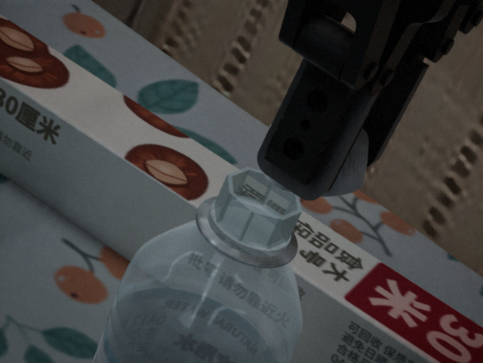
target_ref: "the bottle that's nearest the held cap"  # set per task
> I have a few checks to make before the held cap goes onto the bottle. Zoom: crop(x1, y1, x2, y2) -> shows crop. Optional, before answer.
crop(170, 50, 420, 300)
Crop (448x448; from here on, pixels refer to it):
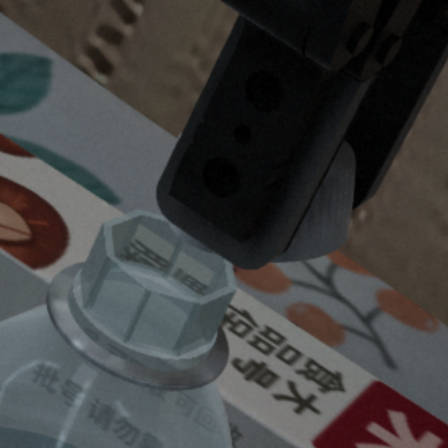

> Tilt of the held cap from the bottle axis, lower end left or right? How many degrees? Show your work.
Lower end at [258, 227]
10 mm back along its center line: [263, 170]
If it were straight, that would be at [281, 179]
The difference has a component of 20.4 px left
At about 6.17 px/mm, that's 20.4 / 6.17 = 3.3 mm
Its upper end leans asin(3.3 / 10) = 19° that way, so its lower end points right
Final answer: Right, 19 degrees

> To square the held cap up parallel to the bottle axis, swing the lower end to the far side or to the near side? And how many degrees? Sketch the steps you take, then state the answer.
If it were straight, the held cap would be seen about 60° from end-on
It's seen about 68° from end-on
Its upper end leans 68 - 60 = 8° to the far side, so its lower end points to the near side
Final answer: Far side, 8 degrees

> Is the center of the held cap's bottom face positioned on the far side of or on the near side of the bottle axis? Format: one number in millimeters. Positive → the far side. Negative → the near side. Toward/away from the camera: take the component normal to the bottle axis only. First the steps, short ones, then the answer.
Lower end at [258, 227], bottle at [169, 255]
Gap along the axis ≈ 9.5 mm
Pushed straight on, it lands at [237, 272]
Its miss has a component of 13.7 px to the far side
Scale that way ≈ 3.15 px/mm
Offset = 13.7 / 3.15 = 4.3 mm
Final answer: 4.3
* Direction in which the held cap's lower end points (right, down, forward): [-0.06, 0.92, 0.38]
